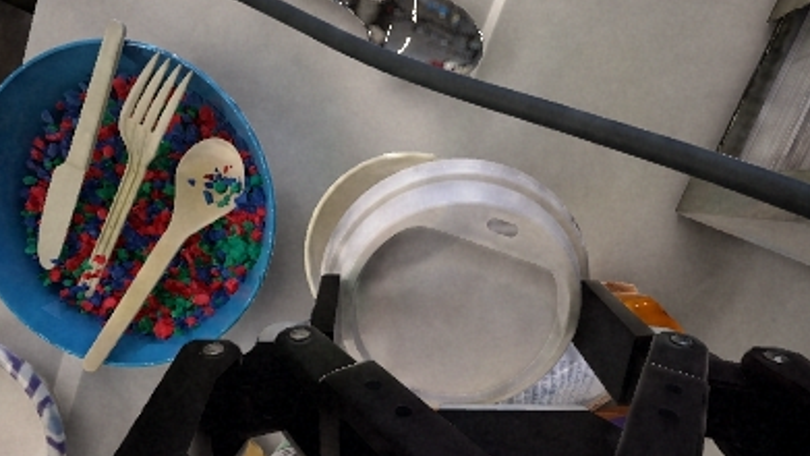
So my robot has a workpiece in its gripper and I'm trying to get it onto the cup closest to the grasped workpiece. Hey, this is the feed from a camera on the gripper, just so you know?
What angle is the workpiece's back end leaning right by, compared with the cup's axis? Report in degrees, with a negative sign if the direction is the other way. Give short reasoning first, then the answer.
Leading end at x=452, y=291
10 mm back along its center line: x=455, y=305
If it were straight, that would be at x=454, y=297
The difference has a component of 1.7 px right
At about 3.09 px/mm, that's 1.7 / 3.09 = 0.6 mm
Its back end leans asin(0.6 / 10) = 3° that way, so its leading end points left
Answer: 3
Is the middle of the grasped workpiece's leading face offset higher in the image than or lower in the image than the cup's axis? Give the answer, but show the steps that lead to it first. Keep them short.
Leading end at x=452, y=291, cup at x=407, y=258
Gap along the axis ≈ 40.0 mm
Pushed straight on, it lands at x=447, y=272
Its miss has a component of 13.7 px down in the image
Scale that way ≈ 2.33 px/mm
Offset = 13.7 / 2.33 = 5.9 mm
Answer: Lower
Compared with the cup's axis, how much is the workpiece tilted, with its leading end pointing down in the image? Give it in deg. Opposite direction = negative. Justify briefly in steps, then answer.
Leading end at x=452, y=291
10 mm back along its center line: x=455, y=305
If it were straight, that would be at x=454, y=297
The difference has a component of 8.3 px down in the image
At about 3.0 px/mm, that's 8.3 / 3.0 = 2.8 mm
Its back end leans asin(2.8 / 10) = 16° that way, so its leading end points up in the image
Answer: -16
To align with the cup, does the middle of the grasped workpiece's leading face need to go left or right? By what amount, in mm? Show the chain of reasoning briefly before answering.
Leading end at x=452, y=291, cup at x=407, y=258
Gap along the axis ≈ 40.0 mm
Pushed straight on, it lands at x=447, y=272
Its miss has a component of 40.5 px right
Scale that way ≈ 2.37 px/mm
Offset = 40.5 / 2.37 = 17.1 mm
Answer: Left, 17.1 mm
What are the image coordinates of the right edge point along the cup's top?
x=514, y=259
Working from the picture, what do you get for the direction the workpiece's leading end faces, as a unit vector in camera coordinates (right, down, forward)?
[0.03, -0.42, 0.91]
